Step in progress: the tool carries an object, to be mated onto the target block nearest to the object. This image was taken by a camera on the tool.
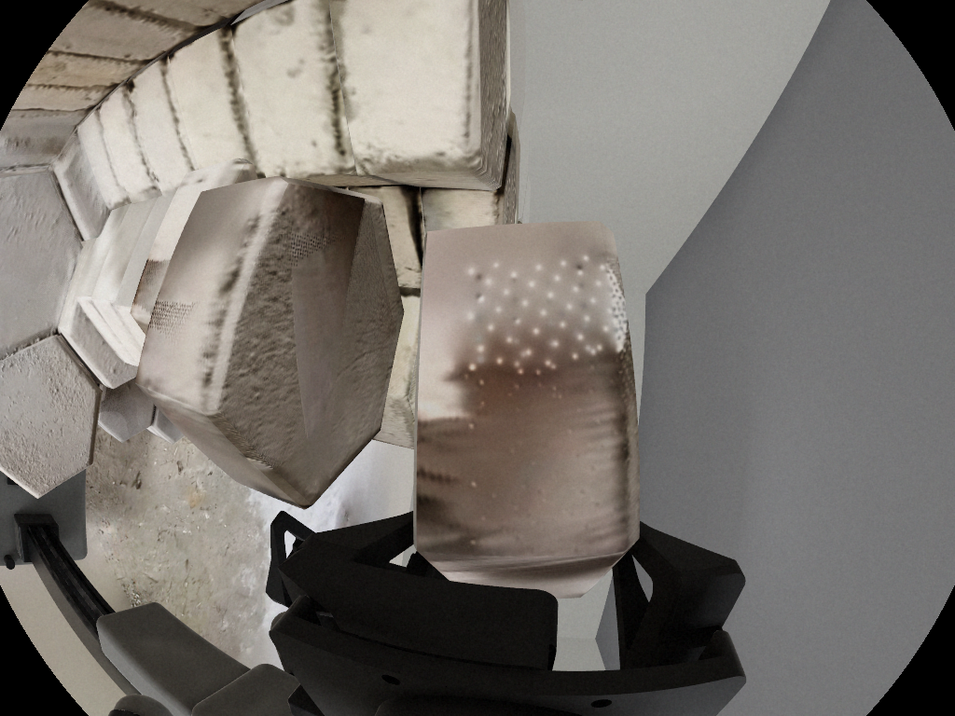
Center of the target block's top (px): [342, 341]
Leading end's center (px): [466, 411]
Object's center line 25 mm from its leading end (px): [509, 410]
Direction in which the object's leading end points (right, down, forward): [-0.99, 0.04, 0.14]
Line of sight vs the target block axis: 60°
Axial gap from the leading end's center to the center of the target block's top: 87 mm
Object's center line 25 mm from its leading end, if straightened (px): [508, 417]
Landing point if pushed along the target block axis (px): [337, 389]
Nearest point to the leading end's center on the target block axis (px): [473, 358]
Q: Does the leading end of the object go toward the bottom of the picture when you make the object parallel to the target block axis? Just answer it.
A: No
